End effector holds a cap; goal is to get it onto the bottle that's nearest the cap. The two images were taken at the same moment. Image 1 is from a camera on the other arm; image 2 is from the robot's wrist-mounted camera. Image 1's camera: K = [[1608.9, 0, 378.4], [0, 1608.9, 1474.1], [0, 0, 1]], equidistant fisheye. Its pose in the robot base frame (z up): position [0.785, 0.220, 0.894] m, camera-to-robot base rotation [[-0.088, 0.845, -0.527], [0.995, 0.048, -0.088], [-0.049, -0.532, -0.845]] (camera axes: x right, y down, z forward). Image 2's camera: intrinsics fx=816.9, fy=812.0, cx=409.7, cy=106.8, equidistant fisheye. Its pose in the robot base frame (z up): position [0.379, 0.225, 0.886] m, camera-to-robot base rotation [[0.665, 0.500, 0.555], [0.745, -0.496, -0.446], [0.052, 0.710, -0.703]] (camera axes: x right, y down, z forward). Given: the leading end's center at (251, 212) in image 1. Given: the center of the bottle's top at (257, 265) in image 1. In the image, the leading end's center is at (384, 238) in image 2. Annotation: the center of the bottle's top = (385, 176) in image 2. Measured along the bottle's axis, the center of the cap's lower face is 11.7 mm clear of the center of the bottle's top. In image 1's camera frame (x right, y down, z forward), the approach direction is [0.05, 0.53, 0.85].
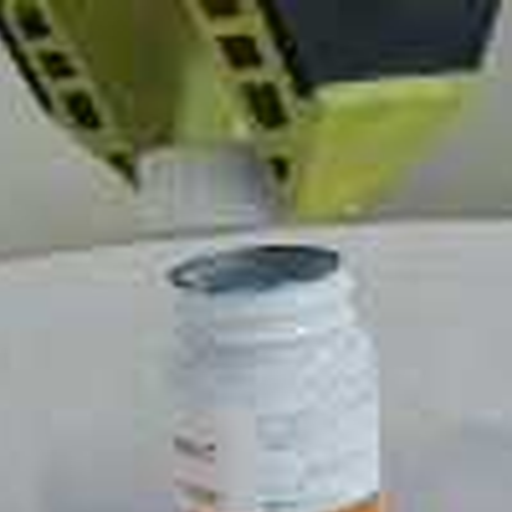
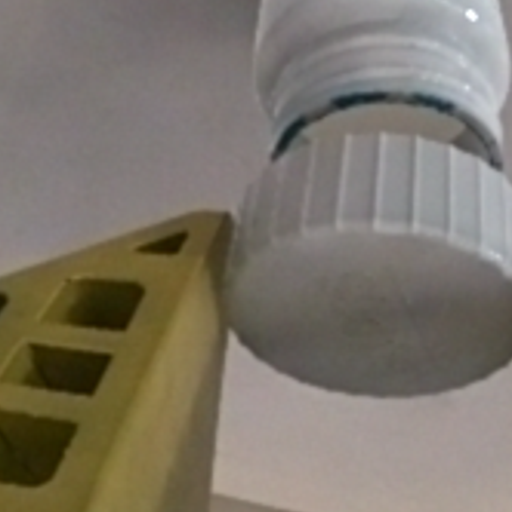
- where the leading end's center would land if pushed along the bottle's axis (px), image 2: (381, 175)
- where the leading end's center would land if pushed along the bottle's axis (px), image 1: (256, 264)
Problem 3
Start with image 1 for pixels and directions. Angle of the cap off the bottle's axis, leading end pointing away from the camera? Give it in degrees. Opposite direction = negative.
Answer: -6
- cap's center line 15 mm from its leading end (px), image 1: (245, 144)
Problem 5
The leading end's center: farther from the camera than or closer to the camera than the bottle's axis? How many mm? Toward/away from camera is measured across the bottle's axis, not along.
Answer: farther, 0.7 mm
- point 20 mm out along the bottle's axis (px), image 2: (390, 288)
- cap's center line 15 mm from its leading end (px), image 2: (378, 326)
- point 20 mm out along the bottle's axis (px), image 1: (248, 176)
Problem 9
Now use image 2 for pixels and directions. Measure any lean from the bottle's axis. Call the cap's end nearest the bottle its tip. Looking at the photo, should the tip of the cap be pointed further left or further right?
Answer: It should be pointed further left.
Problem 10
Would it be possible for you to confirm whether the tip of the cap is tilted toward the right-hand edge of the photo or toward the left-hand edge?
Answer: It is tilted toward the right-hand edge.
